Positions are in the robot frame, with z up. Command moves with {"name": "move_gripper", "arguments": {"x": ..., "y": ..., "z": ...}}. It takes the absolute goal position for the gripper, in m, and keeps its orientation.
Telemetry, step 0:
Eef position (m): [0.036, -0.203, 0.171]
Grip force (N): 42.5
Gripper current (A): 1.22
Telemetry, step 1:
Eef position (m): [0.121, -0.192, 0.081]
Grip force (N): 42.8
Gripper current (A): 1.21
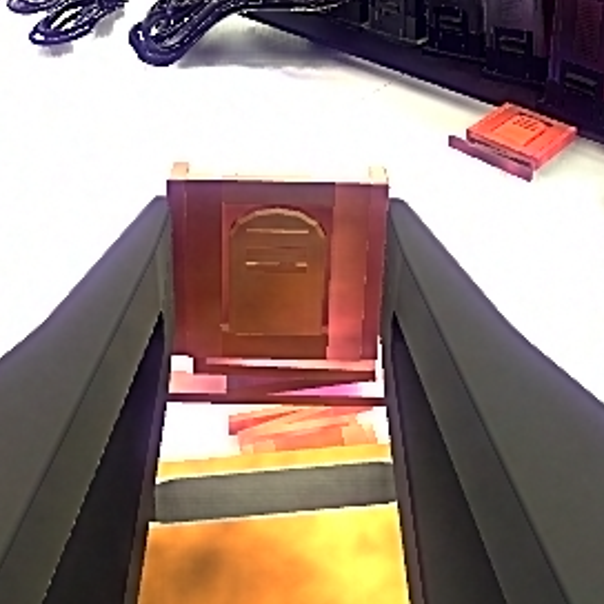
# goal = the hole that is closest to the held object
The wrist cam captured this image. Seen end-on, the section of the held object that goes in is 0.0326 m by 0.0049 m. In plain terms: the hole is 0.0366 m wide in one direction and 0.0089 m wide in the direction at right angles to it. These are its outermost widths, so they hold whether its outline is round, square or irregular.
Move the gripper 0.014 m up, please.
{"name": "move_gripper", "arguments": {"x": 0.121, "y": -0.192, "z": 0.095}}
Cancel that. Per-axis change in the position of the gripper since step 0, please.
[0.085, 0.011, -0.090]
